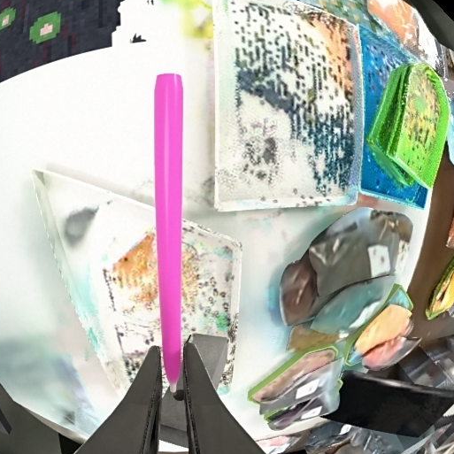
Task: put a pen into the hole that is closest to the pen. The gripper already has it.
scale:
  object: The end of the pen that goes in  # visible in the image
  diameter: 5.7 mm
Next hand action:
Tilt the pen's back end 5° left and 7° away from the camera, pivoting on its leading end. Move the pen 3 mm right and 2 mm toward the camera. Then slide it straight in.
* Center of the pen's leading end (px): (173, 390)
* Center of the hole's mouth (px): (180, 395)
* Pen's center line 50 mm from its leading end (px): (170, 313)
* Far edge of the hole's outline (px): (179, 389)
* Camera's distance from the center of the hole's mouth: 12.4 cm
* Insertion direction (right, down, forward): [0.10, 0.91, 0.39]
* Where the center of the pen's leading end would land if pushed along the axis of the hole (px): (173, 392)
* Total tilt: 9°
